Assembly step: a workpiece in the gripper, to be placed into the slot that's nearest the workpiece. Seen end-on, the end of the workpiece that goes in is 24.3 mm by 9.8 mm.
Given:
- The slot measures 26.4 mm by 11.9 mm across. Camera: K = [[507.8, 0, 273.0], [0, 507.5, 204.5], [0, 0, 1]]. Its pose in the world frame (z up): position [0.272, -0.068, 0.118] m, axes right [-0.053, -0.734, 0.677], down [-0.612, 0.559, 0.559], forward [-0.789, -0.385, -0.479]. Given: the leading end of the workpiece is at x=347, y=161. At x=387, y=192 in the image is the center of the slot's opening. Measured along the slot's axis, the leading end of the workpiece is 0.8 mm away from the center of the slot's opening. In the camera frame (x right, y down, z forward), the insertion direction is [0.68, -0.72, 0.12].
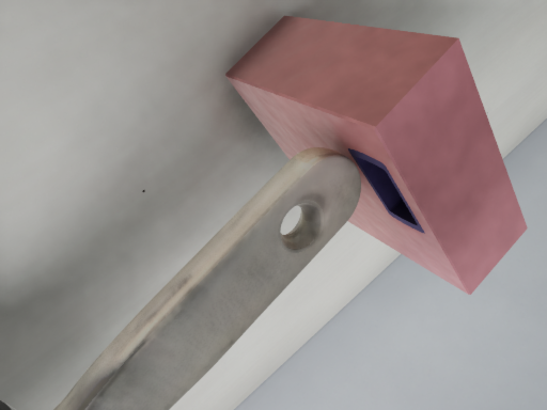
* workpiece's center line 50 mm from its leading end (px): x=223, y=291
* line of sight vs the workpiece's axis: 70 degrees
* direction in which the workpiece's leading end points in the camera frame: [0.68, -0.70, 0.19]
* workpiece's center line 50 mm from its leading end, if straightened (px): x=224, y=292
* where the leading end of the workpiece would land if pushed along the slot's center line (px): x=349, y=159
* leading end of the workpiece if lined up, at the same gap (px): x=385, y=194
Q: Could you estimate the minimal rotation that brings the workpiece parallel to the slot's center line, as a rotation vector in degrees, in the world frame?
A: [-1, 0, 4]
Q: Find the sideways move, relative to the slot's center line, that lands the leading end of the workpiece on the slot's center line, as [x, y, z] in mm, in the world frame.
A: [-4.5, -1.5, 13.1]
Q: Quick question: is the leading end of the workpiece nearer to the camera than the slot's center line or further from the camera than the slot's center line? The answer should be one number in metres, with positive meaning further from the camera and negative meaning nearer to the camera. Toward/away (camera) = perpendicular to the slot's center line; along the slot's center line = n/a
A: 0.0008
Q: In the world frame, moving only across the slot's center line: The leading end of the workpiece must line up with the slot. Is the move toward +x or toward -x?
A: -x
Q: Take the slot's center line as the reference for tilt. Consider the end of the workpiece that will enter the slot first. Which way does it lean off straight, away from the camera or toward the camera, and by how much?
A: Away from the camera, 4°
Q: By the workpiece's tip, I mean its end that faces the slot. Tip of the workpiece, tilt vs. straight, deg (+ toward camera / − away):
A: -4°
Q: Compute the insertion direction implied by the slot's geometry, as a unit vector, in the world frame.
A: [0.31, -0.95, 0.00]
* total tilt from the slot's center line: 4 degrees
